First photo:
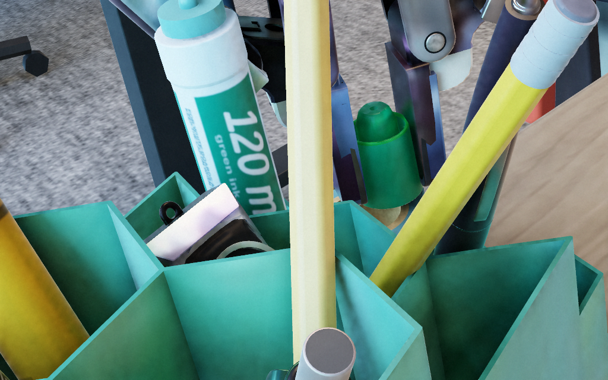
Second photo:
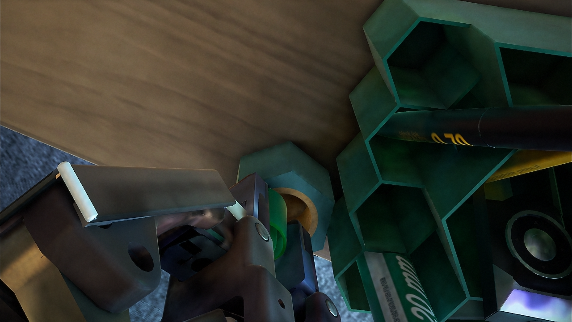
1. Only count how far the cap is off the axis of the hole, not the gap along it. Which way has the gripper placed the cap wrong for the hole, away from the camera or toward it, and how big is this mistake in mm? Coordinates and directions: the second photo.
Toward the camera, 5.6 mm.
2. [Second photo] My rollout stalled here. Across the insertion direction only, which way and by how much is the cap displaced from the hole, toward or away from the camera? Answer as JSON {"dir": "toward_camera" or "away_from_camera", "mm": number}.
{"dir": "toward_camera", "mm": 5.6}
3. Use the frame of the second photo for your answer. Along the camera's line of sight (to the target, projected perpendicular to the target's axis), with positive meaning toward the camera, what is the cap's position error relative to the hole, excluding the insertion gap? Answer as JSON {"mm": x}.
{"mm": 5.6}
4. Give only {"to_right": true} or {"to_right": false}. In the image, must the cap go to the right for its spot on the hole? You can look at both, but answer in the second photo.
{"to_right": true}
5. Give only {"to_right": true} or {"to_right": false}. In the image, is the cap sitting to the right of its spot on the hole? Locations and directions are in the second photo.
{"to_right": false}
